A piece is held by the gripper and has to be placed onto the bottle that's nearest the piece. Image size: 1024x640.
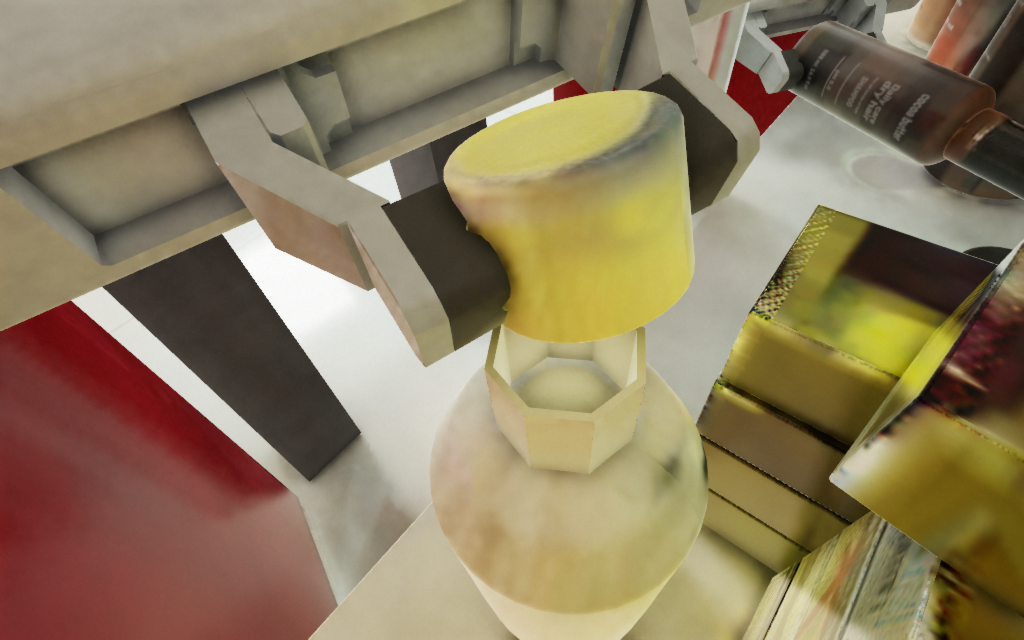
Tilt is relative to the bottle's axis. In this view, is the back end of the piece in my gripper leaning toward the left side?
Yes
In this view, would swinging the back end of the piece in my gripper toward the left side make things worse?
Yes
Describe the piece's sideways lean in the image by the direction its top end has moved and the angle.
Left, 12.4°
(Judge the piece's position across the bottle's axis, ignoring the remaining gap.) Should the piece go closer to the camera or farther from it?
Closer
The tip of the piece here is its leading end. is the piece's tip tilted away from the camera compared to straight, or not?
no
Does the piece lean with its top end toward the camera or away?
away
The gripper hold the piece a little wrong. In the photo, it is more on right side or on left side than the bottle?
Right side
